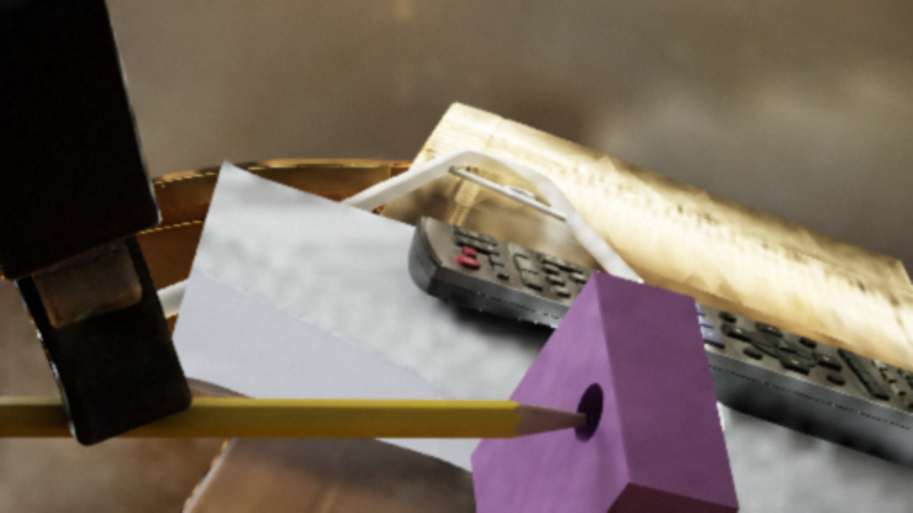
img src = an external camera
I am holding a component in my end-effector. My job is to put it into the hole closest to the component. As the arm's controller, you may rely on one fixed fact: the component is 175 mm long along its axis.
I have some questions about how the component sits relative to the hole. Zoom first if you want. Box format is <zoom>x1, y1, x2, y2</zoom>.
<zoom>450, 273, 690, 513</zoom>
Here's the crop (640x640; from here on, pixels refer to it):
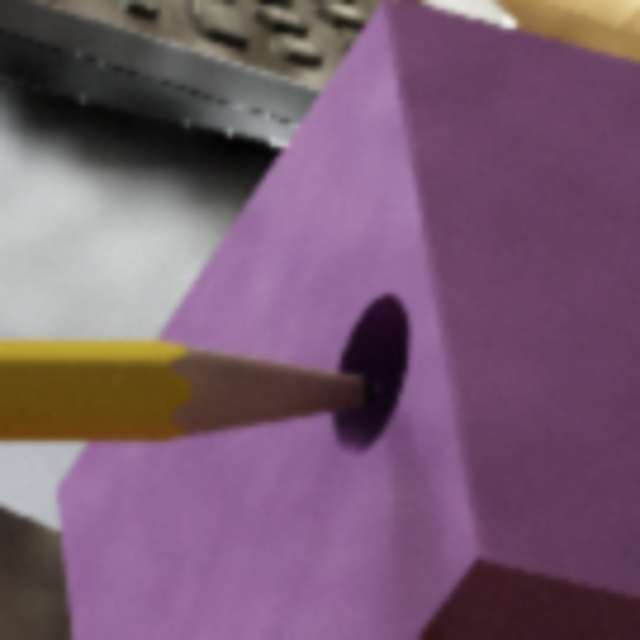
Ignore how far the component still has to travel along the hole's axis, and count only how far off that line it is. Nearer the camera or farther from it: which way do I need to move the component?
Farther from it.
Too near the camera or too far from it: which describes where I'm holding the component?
Too near the camera.
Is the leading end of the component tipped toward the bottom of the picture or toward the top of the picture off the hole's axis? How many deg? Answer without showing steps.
up, 13 degrees
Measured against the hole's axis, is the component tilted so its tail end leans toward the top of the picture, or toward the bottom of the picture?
down
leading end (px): [378, 392]
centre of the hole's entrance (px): [371, 374]
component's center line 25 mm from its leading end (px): [56, 392]
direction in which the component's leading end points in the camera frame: [0.95, 0.02, 0.32]
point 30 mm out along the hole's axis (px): [3, 283]
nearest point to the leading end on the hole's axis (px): [354, 370]
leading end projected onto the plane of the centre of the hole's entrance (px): [395, 396]
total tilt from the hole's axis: 13 degrees
